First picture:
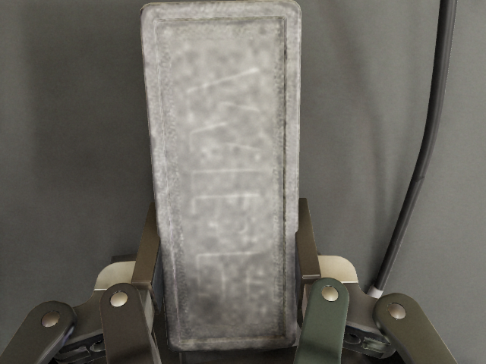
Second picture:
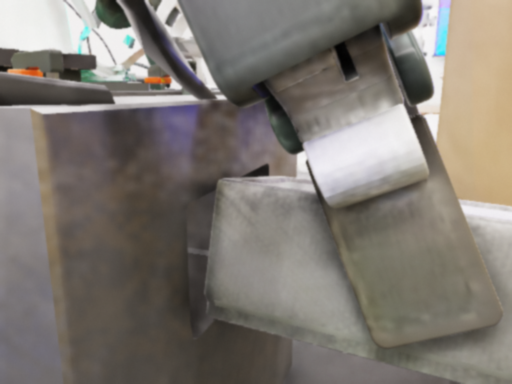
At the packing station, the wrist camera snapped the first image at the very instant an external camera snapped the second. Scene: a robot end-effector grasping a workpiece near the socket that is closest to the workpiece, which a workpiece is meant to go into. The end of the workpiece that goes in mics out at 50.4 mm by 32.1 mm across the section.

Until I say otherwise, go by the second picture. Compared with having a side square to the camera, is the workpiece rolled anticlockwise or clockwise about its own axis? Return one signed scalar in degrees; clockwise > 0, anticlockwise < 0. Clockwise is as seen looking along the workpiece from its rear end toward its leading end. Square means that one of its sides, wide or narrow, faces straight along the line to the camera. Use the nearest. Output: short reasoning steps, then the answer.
Across its leading end, its midline runs from x=238, y=287 to x=252, y=175
Square to the camera, that would run from x=234, y=289 to x=255, y=176
So it's rolled about 11° anticlockwise
So: -11
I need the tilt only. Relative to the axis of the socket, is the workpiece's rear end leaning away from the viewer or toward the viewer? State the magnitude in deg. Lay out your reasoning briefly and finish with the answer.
If it were straight, the workpiece would be seen about 69° from end-on
It's seen about 70° from end-on
Its rear end leans 70 - 69 = 1° away from the viewer, so its leading end points toward the viewer
So: 1° away
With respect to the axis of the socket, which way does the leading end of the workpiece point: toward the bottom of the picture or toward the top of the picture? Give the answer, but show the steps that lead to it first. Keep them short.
Leading end at x=245, y=231
50 mm back along its center line: x=443, y=268
If it were straight, that would be at x=444, y=257
The difference has a component of 11.7 px toward the bottom of the picture
At about 4.33 px/mm, that's 11.7 / 4.33 = 2.7 mm
Its rear end leans asin(2.7 / 50) = 3° that way, so its leading end points toward the top of the picture
So: up
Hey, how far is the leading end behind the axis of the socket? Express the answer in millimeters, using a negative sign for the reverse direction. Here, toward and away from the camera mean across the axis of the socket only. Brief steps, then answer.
The second picture: leading end at x=245, y=231, socket at x=236, y=238
The first picture: leading end at x=232, y=327, socket at x=238, y=327
Let g be the gap along the axis, d the offset away from the second picture's camera, and s the offset downward in the second picture
s ≈ -2.0 mm
In the second picture it looks 2.1 mm out along the axis: 0.93 g + 0.38 d = 2.1
In the first picture it looks -2.3 mm across the axis (right is positive): -0.98 d + 0.18 s = -2.3
Solving: g = 1.4 mm, d = 2.0 mm
So: +2.0
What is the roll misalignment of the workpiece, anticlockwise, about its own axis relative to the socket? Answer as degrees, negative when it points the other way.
-11
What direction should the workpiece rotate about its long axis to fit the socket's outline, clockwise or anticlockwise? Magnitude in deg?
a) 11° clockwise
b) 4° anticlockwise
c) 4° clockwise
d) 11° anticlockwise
d
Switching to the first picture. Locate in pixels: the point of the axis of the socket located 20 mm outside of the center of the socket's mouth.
x=237, y=287
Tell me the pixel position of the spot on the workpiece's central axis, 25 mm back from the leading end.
x=230, y=274
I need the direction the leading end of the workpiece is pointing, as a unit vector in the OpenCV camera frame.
[0.03, 0.96, 0.26]
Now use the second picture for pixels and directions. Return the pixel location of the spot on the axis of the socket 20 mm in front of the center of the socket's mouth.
x=309, y=248
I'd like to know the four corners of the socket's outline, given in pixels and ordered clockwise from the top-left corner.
x=185, y=201, x=268, y=162, x=268, y=261, x=191, y=345
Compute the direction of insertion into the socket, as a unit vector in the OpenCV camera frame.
[-0.93, -0.09, 0.35]
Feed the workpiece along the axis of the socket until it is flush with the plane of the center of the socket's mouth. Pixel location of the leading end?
x=240, y=231
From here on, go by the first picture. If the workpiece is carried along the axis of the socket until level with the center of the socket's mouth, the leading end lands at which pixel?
x=232, y=330
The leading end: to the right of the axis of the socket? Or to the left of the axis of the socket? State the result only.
left
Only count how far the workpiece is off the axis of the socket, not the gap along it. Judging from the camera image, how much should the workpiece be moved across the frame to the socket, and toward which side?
2.4 mm toward the right
